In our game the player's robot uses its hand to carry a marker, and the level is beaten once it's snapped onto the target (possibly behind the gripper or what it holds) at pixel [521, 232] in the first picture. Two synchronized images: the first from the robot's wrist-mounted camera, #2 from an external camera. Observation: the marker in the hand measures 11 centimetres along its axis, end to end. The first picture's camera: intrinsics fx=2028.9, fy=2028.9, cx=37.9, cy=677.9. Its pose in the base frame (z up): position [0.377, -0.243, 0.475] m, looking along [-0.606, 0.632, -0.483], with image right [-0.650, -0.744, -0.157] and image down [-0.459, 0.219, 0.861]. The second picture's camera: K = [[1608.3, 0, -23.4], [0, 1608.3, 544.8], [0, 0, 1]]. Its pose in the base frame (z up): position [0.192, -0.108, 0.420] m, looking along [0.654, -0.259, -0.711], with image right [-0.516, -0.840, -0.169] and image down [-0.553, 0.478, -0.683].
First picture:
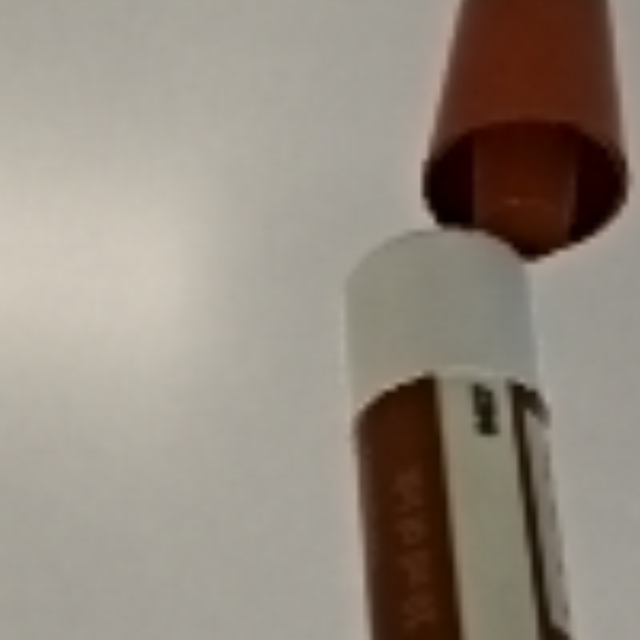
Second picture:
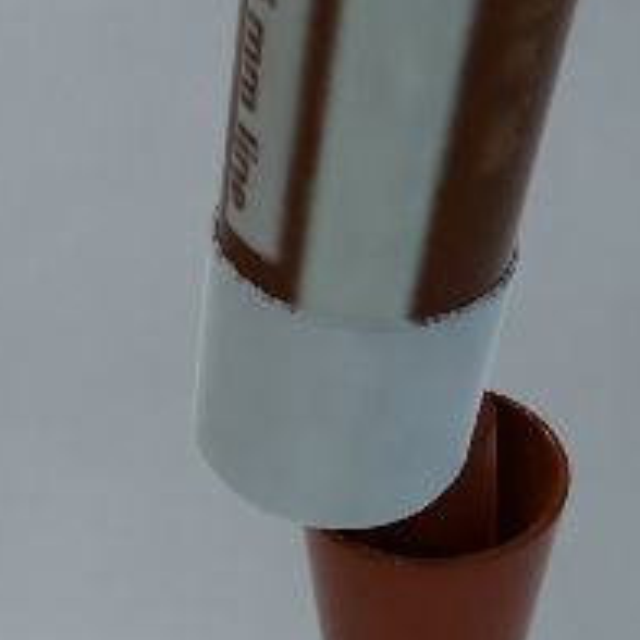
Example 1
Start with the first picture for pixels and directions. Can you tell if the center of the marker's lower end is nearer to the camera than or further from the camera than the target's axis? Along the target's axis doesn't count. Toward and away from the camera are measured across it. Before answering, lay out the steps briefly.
The first picture: leading end at (433, 287), target at (521, 232)
The second picture: leading end at (326, 439), target at (432, 411)
Let g be the gap along the axis, d the offset away from the first picture's camera, and s the offset to the right in the first picture
s ≈ -7.7 mm
In the first picture it looks 5.1 mm out along the axis: 0.74 g + 0.67 d + 0.02 s = 5.1
In the second picture it looks -2.0 mm out along the axis: 0.74 g - 0.66 d + 0.13 s = -2.0
Solving: g = 2.8 mm, d = 4.7 mm
So: Further
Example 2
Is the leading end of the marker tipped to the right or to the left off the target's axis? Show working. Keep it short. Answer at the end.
Leading end at (433, 287)
30 mm back along its center line: (460, 553)
If it were straight, that would be at (412, 552)
The difference has a component of 48.6 px to the right
At about 11.71 px/mm, that's 48.6 / 11.71 = 4.2 mm
Its tail end leans asin(4.2 / 30) = 8° that way, so its leading end points to the left
So: Left
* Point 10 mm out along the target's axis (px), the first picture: (517, 317)
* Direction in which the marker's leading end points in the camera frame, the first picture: [0.02, -0.87, 0.50]
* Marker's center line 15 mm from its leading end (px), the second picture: (358, 254)
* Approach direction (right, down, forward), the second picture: [0.17, 0.68, 0.71]
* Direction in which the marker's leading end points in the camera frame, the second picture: [0.03, 0.68, 0.73]
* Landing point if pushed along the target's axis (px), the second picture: (326, 469)
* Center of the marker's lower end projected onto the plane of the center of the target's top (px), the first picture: (435, 264)
